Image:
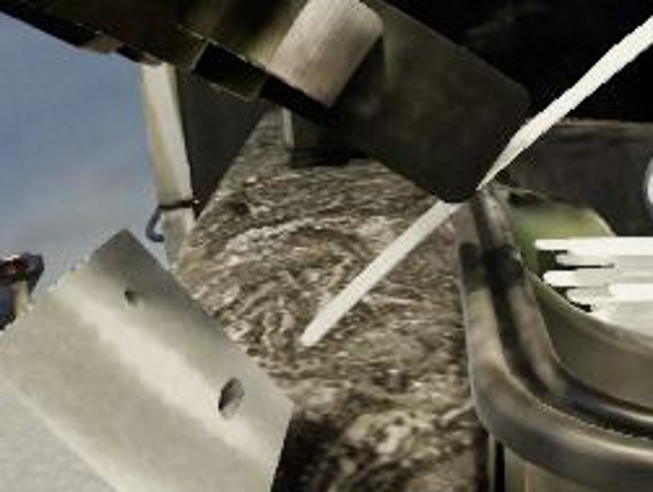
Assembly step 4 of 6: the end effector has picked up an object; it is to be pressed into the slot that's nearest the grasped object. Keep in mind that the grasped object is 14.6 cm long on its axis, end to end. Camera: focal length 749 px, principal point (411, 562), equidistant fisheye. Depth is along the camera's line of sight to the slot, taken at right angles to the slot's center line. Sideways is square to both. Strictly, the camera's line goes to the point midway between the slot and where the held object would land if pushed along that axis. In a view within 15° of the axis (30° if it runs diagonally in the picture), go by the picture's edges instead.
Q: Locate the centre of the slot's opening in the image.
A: (230, 397)

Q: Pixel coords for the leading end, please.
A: (303, 341)

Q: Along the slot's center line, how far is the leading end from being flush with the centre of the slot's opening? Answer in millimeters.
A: 19.0 mm

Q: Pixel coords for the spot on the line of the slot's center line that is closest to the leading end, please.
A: (304, 340)

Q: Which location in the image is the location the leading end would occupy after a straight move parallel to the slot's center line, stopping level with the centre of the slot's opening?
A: (229, 398)

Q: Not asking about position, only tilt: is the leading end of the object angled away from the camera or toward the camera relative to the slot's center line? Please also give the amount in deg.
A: Toward, 6 degrees

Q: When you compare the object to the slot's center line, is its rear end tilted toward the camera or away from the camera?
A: Away

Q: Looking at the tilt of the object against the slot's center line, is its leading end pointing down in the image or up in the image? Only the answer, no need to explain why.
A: Down

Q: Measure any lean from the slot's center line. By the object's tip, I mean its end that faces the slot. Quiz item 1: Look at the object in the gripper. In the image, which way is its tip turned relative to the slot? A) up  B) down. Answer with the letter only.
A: B
